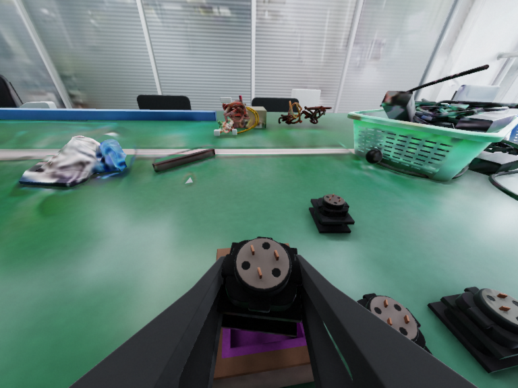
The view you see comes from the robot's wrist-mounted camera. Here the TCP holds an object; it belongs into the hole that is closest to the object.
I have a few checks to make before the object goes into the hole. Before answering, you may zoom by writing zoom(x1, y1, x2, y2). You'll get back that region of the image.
zoom(160, 178, 370, 388)
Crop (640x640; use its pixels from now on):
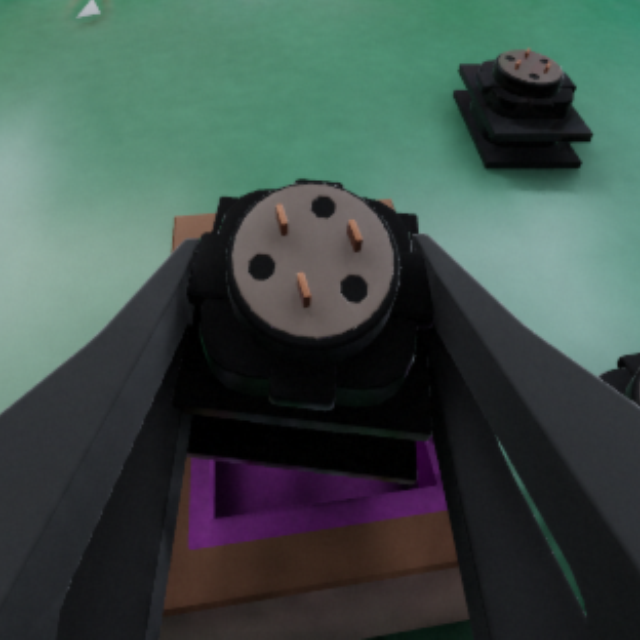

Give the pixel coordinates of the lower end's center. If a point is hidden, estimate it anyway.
[307, 338]

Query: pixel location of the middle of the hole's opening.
[309, 374]

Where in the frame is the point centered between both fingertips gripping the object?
[306, 260]

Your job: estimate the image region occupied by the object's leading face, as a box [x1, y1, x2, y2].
[181, 230, 414, 485]

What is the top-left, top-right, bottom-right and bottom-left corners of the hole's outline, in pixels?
[211, 291], [378, 274], [437, 485], [209, 519]

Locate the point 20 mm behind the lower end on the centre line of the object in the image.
[310, 295]

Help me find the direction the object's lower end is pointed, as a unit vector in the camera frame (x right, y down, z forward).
[-0.02, 0.74, 0.67]

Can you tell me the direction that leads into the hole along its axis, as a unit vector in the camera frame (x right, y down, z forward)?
[-0.03, 0.85, 0.53]

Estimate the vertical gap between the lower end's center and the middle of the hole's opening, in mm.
17.4

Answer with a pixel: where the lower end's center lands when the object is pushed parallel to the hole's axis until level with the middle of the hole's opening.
[305, 382]

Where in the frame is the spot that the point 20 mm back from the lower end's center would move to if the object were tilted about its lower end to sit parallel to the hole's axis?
[310, 276]

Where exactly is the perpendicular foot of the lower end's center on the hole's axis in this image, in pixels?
[311, 329]

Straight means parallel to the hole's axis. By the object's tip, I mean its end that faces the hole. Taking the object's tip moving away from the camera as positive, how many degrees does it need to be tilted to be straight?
-10°

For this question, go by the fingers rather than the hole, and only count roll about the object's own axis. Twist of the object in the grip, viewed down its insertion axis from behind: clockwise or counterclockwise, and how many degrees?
Clockwise 7°

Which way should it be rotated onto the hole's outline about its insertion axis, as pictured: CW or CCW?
CCW

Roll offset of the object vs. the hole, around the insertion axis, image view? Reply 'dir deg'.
cw 13

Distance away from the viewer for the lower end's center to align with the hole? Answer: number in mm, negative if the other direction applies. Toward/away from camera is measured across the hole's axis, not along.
1.8
